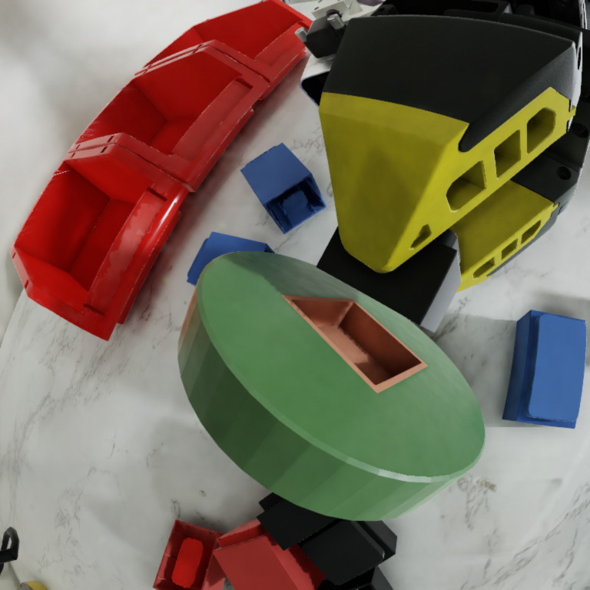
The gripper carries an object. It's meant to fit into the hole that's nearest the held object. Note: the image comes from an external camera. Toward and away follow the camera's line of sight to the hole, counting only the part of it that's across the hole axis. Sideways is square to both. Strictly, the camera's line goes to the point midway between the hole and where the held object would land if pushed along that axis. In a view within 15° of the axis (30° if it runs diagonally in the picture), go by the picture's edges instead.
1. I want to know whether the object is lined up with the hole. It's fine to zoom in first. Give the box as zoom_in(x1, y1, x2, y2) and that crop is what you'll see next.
zoom_in(160, 170, 450, 460)
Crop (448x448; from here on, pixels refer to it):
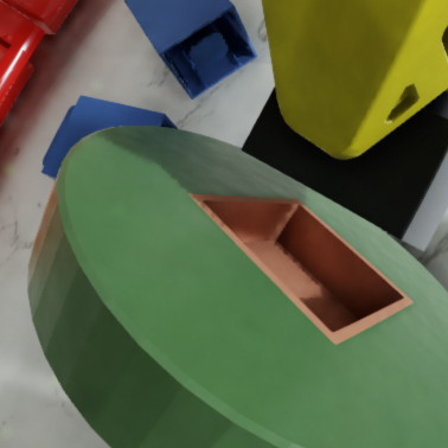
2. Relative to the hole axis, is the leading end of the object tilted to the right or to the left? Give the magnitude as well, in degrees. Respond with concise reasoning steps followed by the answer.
Leading end at (342, 205)
10 mm back along its center line: (367, 158)
If it were straight, that would be at (371, 161)
The difference has a component of 4.2 px to the left
At about 5.4 px/mm, that's 4.2 / 5.4 = 0.8 mm
Its rear end leans asin(0.8 / 10) = 5° that way, so its leading end points to the right
Answer: 5° right
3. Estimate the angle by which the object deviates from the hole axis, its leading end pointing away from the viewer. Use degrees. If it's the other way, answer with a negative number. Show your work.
If it were straight, the object would be seen about 76° from end-on
It's seen about 90° from end-on
Its rear end leans 90 - 76 = 14° away from the viewer, so its leading end points toward the viewer
Answer: -14
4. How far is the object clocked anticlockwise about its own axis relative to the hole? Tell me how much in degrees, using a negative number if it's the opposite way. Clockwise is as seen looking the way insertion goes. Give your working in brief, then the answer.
Across its leading end, its midline runs from (277, 169) to (414, 247)
Matched to the hole, that would run from (279, 170) to (413, 246)
So it's rolled about 4° anticlockwise
Answer: +4
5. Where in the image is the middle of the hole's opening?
(312, 253)
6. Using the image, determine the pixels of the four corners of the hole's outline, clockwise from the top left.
(201, 200), (298, 203), (404, 297), (332, 332)
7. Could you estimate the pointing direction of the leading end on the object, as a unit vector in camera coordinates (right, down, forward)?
[-0.47, 0.88, 0.12]
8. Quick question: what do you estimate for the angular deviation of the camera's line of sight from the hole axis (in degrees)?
69
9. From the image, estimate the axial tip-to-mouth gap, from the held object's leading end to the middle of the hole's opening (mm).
11.2
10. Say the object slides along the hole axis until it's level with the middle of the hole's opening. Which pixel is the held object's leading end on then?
(311, 252)
